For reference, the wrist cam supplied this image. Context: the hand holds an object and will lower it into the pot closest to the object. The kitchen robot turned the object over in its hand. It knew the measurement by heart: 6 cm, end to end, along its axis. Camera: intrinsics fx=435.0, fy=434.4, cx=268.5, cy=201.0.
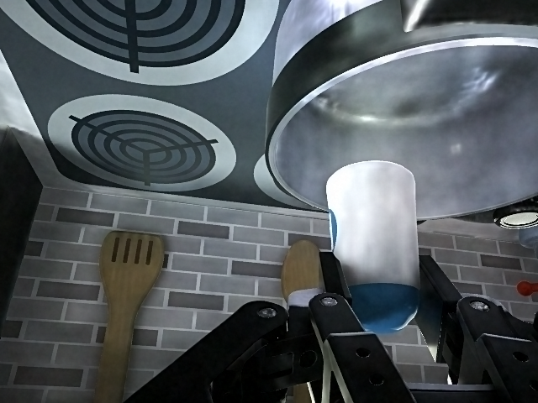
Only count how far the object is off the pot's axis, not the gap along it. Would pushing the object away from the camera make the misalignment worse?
Yes

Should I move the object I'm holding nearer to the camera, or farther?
I should move it nearer.

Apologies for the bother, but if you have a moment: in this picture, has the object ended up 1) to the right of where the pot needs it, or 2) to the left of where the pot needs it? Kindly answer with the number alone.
2

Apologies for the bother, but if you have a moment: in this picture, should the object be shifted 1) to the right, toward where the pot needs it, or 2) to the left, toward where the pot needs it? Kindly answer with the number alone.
1
